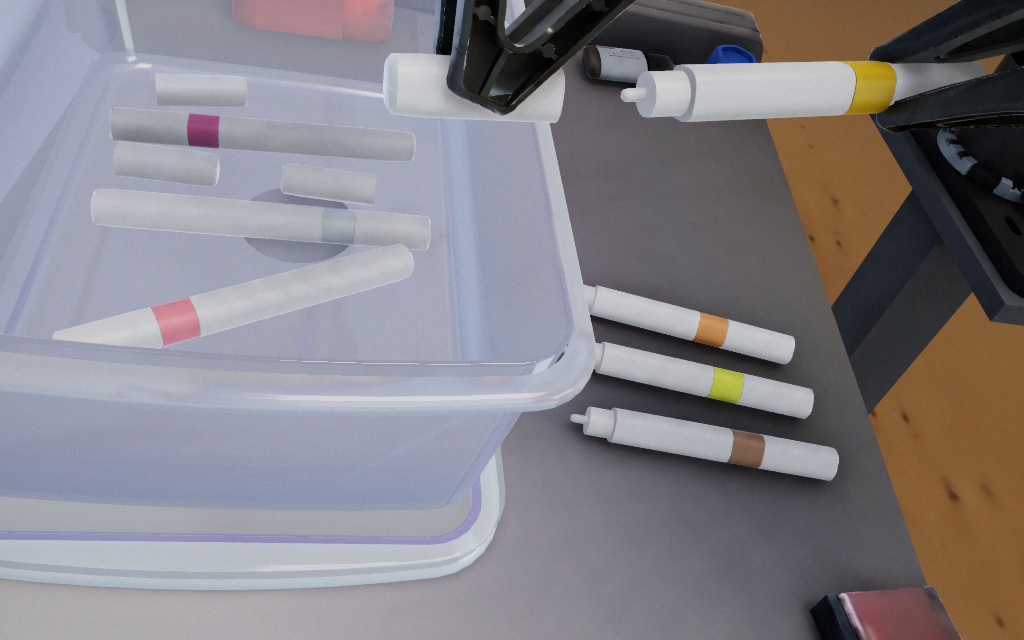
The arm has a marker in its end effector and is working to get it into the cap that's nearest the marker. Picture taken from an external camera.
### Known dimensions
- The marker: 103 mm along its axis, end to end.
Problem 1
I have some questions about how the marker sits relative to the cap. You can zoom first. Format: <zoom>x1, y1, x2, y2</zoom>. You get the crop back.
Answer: <zoom>520, 0, 790, 270</zoom>
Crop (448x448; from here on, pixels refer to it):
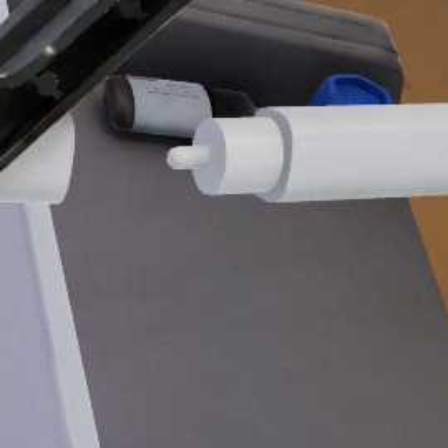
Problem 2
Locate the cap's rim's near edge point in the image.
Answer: [71, 154]
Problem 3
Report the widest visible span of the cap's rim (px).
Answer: 84
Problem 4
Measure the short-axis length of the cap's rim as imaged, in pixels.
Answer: 30
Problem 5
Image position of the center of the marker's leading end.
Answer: [168, 158]
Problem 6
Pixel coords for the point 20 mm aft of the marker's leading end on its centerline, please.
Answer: [294, 154]
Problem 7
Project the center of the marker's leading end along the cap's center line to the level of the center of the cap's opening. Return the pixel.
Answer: [56, 152]
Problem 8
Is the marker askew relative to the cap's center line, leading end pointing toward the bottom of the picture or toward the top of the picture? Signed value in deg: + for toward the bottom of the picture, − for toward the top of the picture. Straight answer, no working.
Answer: 4.4
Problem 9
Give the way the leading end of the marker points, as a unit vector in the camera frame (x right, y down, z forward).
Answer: [-0.94, 0.11, -0.32]
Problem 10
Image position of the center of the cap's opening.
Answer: [55, 153]
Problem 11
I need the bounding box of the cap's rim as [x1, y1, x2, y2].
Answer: [41, 111, 71, 195]
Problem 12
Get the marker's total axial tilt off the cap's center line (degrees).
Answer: 4.5
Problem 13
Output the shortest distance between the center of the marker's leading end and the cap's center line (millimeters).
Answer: 0.2
